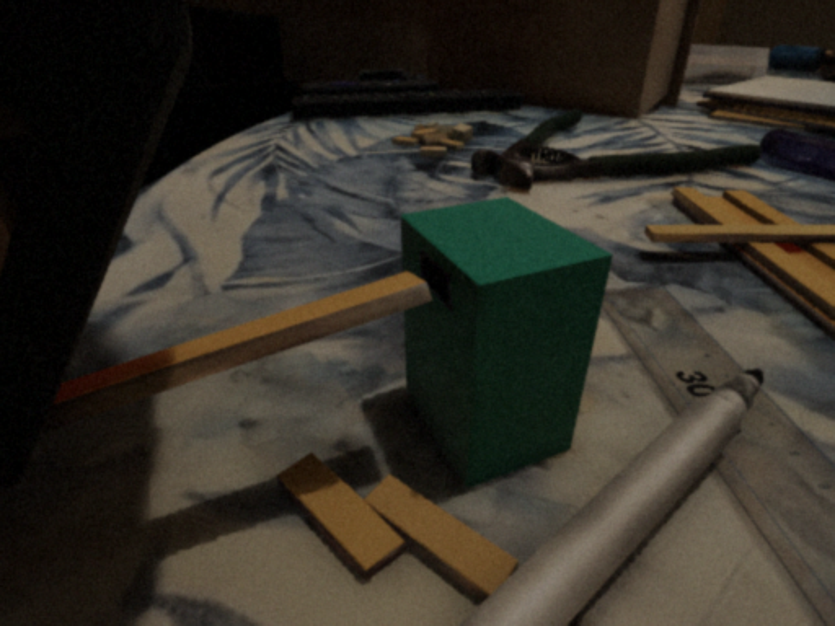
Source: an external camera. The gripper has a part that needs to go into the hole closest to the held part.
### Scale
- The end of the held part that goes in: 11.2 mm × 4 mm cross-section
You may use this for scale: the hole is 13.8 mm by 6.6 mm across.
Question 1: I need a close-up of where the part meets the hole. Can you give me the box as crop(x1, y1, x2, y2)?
crop(250, 130, 530, 410)
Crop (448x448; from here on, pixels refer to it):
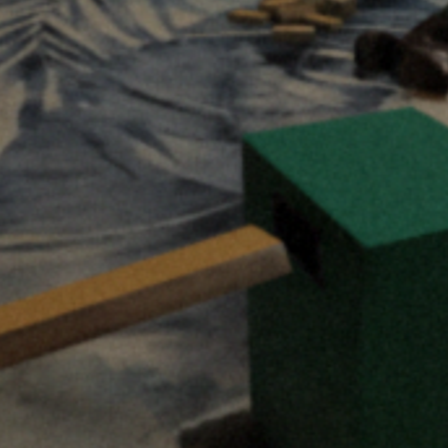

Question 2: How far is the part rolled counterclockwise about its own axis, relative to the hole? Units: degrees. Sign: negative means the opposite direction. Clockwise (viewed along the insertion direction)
12

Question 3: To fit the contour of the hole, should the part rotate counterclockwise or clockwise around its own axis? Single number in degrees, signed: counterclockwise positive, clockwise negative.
-12

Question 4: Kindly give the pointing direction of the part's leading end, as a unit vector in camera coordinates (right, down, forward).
[0.90, -0.32, 0.29]

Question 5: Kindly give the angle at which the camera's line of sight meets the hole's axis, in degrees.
68 degrees

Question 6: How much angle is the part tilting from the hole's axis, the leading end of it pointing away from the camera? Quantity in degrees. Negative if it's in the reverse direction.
-2

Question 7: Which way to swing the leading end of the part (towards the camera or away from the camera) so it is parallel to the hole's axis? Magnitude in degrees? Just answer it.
Away, 2 degrees

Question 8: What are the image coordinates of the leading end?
[272, 246]

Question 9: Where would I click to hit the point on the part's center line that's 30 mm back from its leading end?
[49, 320]

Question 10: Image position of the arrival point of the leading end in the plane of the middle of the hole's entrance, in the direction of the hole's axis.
[303, 240]

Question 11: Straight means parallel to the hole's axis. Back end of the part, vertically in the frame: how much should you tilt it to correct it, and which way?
6°, up

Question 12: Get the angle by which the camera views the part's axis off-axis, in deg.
72 degrees

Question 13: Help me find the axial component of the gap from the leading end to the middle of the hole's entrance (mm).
4.5 mm

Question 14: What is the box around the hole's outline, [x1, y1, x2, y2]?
[276, 198, 319, 281]

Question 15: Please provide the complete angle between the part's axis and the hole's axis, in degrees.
6 degrees
